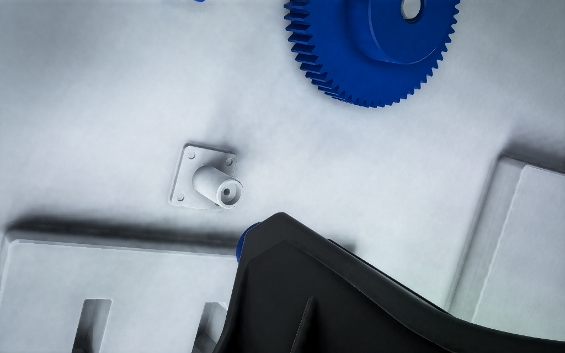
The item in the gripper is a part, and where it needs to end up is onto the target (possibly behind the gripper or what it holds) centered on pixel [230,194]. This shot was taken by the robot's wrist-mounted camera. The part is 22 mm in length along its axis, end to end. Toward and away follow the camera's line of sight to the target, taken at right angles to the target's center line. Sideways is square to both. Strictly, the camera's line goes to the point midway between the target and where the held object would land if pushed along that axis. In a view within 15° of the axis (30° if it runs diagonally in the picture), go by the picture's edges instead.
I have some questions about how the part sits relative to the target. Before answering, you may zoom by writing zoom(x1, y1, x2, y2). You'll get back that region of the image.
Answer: zoom(140, 130, 320, 310)
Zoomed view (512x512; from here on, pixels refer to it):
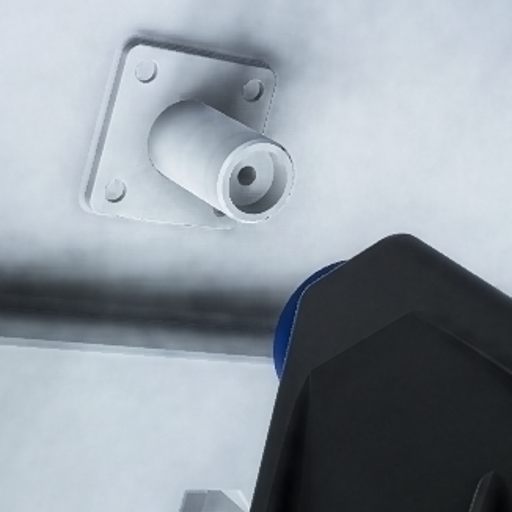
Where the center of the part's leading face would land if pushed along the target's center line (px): (243,269)
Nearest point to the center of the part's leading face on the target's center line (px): (362,243)

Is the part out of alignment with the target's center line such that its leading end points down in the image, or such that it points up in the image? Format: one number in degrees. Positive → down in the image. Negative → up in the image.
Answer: 2

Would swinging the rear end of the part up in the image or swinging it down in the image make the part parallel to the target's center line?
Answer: Down

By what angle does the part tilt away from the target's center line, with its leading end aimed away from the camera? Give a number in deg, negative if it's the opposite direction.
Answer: 6

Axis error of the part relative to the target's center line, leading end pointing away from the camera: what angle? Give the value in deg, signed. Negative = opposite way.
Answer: 6
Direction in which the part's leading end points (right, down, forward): [-0.50, -0.18, 0.84]
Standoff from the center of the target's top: 18 mm
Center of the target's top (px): (258,182)
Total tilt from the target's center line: 6 degrees
